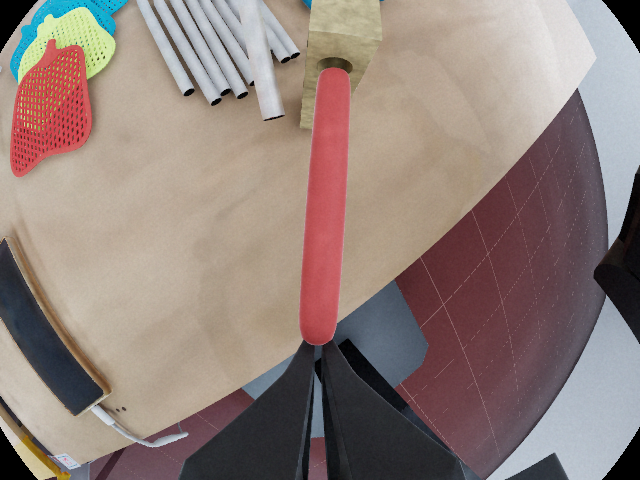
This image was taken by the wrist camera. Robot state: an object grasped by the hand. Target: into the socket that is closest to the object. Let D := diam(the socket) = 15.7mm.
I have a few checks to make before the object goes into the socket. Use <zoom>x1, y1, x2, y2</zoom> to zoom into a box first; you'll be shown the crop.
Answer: <zoom>220, 10, 430, 220</zoom>
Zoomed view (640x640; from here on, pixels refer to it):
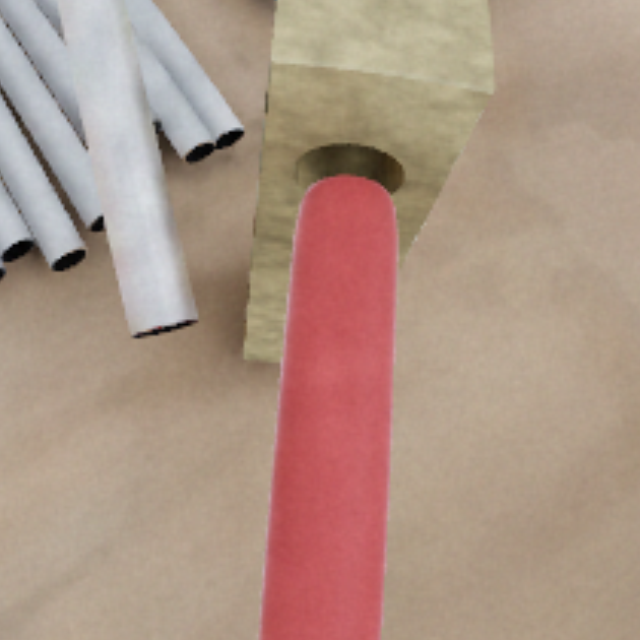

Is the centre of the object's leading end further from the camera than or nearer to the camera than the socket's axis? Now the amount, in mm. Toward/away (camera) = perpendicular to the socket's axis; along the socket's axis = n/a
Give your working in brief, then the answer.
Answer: Leading end at (348, 198), socket at (348, 174)
Gap along the axis ≈ 7.7 mm
Pushed straight in, it lands at (350, 153)
Its miss has a component of 21.5 px nearer to the camera
Scale that way ≈ 3.91 px/mm
Offset = 21.5 / 3.91 = 5.5 mm
Answer: Nearer, 5.5 mm

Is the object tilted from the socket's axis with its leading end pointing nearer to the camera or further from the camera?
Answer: Further

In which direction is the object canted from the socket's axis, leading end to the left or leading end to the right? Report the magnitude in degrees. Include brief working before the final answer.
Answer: Leading end at (348, 198)
50 mm back along its center line: (325, 567)
If it were straight, that would be at (331, 570)
The difference has a component of 6.1 px to the left
At about 8.71 px/mm, that's 6.1 / 8.71 = 0.7 mm
Its rear end leans asin(0.7 / 50) = 1° that way, so its leading end points to the right
Answer: Right, 1°

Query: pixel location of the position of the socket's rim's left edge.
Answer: (291, 173)

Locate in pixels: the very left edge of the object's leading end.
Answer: (302, 196)

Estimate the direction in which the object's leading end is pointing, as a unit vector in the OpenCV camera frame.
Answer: [0.07, -1.00, -0.01]
